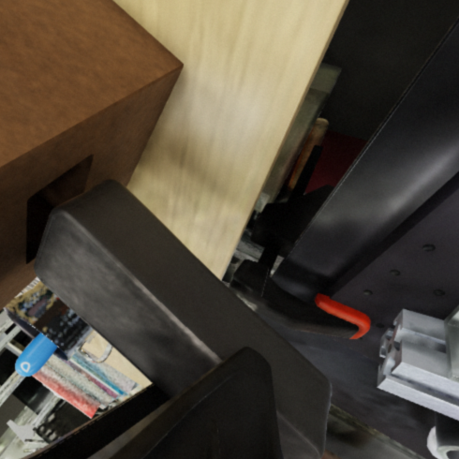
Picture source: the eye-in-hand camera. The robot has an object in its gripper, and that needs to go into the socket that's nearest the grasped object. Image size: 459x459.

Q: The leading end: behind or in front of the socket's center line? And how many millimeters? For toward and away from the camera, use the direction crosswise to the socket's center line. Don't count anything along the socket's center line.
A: 3 mm behind
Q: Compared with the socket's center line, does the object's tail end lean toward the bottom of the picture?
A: yes
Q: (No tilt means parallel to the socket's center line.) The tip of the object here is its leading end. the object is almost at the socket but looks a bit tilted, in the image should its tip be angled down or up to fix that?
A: its tip should be angled down.
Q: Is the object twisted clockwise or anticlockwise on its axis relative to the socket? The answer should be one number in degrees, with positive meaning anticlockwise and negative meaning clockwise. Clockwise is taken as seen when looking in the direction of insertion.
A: -9.6
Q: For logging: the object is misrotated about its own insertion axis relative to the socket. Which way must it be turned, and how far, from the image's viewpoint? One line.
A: counterclockwise 9.6 degrees
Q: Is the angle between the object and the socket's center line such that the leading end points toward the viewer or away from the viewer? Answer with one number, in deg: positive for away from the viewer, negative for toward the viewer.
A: 2.9
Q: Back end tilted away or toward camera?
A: toward
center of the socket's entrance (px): x=56, y=216
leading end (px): x=66, y=223
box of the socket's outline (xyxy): [26, 154, 91, 261]
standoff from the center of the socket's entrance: 4 mm
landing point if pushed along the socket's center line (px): x=58, y=217
